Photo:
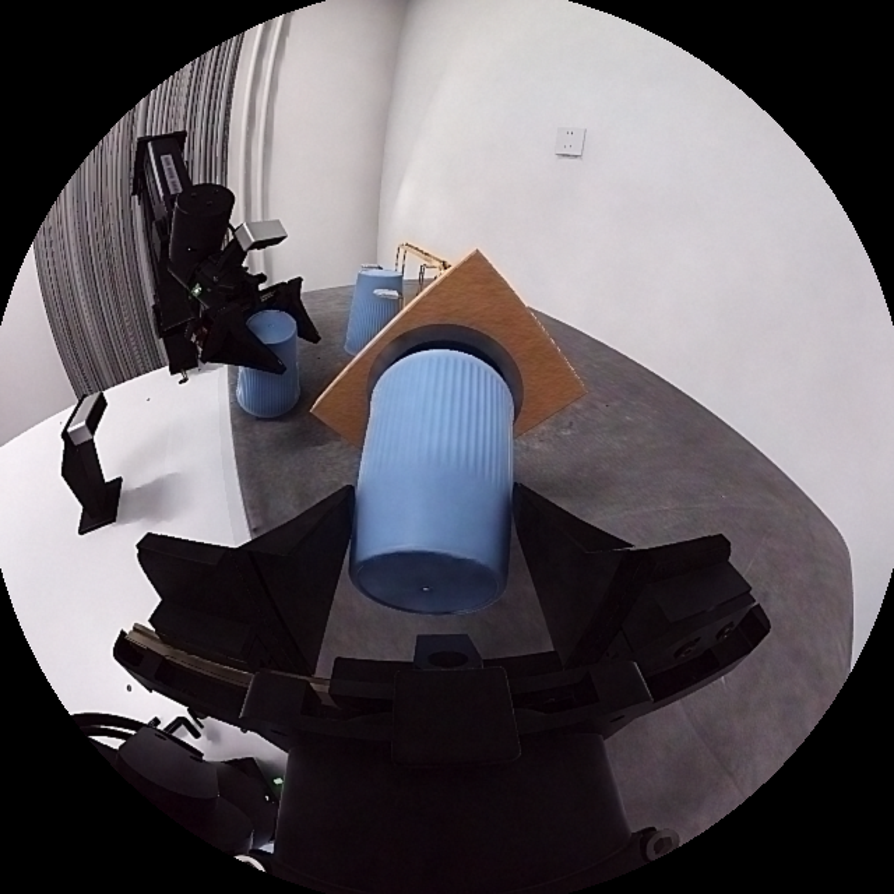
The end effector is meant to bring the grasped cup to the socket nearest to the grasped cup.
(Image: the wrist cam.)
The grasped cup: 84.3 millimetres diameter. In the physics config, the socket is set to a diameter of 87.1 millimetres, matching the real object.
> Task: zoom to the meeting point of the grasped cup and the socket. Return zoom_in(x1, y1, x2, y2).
zoom_in(210, 230, 640, 660)
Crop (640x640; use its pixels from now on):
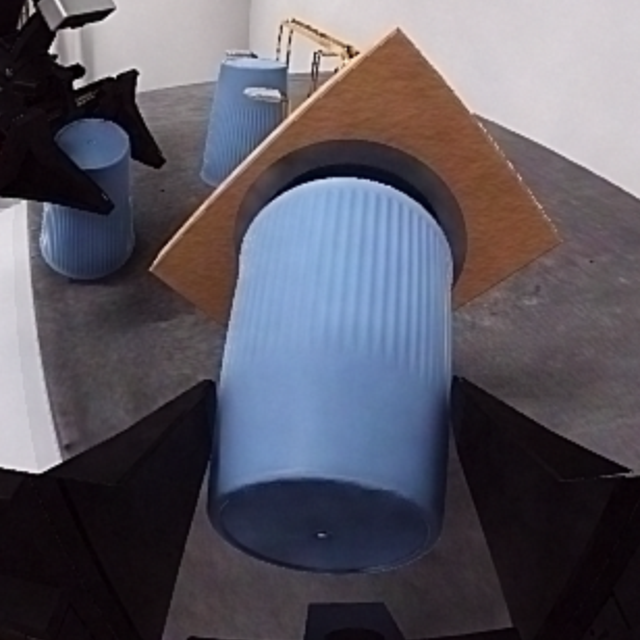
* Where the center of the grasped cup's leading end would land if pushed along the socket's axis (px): (349, 234)
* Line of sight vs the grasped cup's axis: 35°
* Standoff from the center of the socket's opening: 32.7 mm
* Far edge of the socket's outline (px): (343, 323)

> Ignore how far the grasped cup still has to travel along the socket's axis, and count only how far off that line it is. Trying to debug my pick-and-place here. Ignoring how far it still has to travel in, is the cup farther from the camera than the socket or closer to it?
Closer

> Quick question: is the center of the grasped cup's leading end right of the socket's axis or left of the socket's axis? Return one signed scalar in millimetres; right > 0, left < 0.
-0.8
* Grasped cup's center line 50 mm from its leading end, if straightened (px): (337, 368)
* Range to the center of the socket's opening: 21.9 cm

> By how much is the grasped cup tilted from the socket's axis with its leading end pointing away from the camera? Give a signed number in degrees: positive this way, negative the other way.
+1
